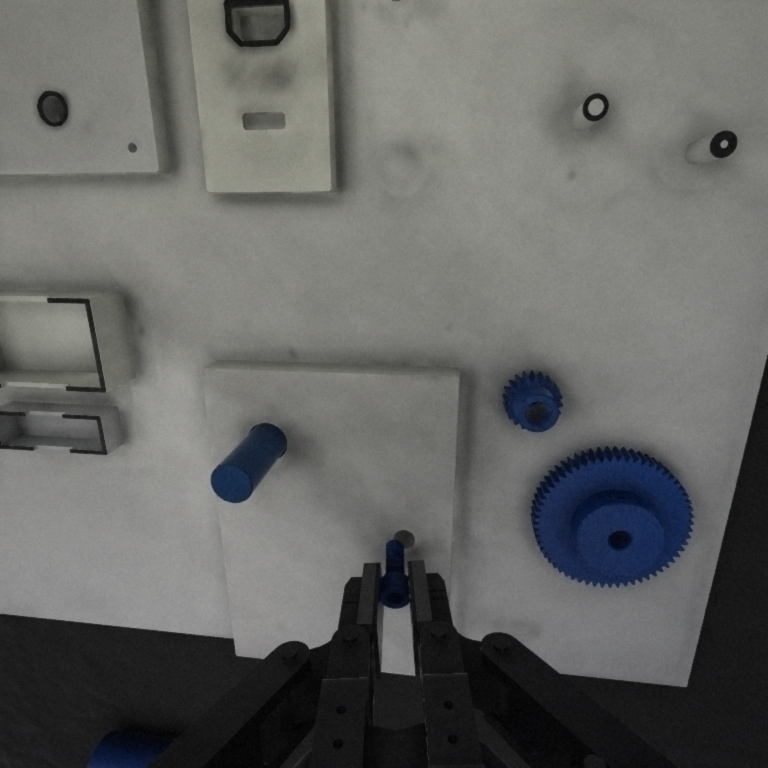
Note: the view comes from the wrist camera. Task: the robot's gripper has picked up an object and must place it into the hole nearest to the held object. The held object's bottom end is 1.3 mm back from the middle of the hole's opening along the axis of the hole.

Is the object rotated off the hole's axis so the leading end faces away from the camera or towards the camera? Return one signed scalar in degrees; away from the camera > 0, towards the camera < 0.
-9
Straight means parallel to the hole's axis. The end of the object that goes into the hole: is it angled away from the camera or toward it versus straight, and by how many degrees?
Toward the camera, 9°
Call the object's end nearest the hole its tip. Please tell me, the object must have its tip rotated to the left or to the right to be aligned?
To the right.
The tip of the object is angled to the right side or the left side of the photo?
It is angled to the left side.
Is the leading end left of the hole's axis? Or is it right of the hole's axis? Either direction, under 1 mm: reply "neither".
left
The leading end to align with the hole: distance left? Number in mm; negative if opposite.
-3.5
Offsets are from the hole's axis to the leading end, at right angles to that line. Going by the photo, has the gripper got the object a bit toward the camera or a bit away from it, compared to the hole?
A bit away from the camera, 3.0 mm.
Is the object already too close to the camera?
No
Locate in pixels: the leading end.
[394, 545]
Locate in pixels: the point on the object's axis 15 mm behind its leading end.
[395, 574]
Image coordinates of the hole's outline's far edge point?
[402, 548]
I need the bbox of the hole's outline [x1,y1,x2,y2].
[393, 530, 414, 548]
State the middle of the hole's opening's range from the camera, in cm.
22.1 cm
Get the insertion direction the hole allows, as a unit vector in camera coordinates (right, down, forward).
[0.13, -0.30, 0.94]
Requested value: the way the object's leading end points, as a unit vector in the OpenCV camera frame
[0.02, -0.47, 0.88]
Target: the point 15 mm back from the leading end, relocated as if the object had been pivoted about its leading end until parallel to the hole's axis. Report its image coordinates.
[390, 568]
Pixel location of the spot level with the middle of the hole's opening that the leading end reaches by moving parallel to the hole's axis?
[395, 544]
